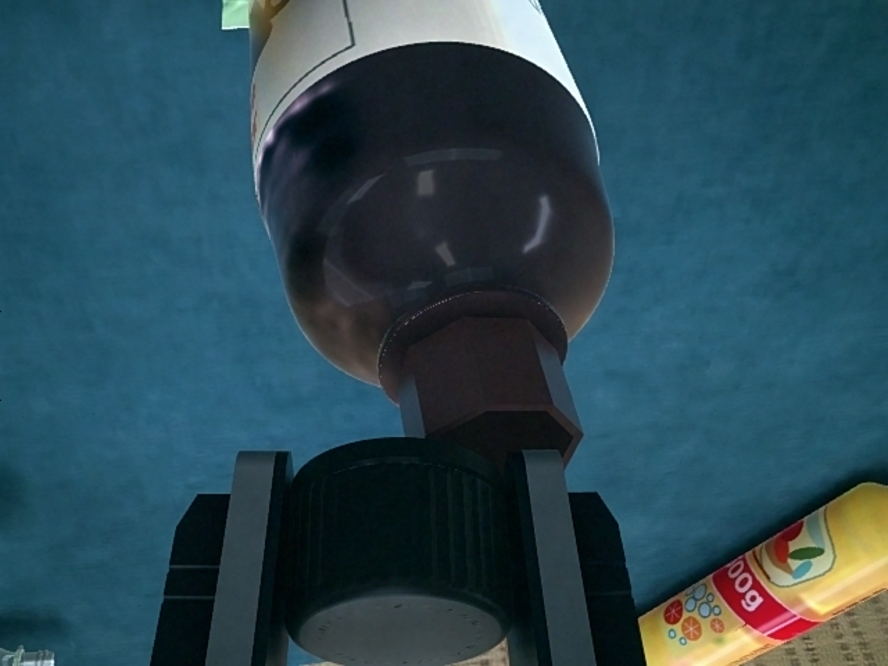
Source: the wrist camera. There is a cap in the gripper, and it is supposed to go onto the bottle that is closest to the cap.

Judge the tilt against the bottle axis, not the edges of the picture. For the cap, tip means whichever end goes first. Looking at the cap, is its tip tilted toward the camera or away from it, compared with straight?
toward
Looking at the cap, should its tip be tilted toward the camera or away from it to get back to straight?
away
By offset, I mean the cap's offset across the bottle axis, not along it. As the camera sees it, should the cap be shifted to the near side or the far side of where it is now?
the far side
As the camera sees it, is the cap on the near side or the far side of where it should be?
the near side
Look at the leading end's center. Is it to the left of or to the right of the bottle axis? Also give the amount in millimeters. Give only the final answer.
15 mm left
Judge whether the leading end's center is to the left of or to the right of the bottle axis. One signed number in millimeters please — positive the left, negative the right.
15
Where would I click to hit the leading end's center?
(398, 494)
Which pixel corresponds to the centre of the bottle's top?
(497, 456)
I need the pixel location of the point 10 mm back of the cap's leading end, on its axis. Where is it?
(399, 562)
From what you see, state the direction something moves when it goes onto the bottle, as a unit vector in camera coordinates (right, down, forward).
[-0.16, -0.74, 0.65]
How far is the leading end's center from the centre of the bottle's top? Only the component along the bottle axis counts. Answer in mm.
4 mm
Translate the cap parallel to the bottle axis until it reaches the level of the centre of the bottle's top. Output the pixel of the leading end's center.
(394, 467)
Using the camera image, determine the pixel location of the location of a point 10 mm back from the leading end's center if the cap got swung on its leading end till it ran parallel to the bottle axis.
(408, 559)
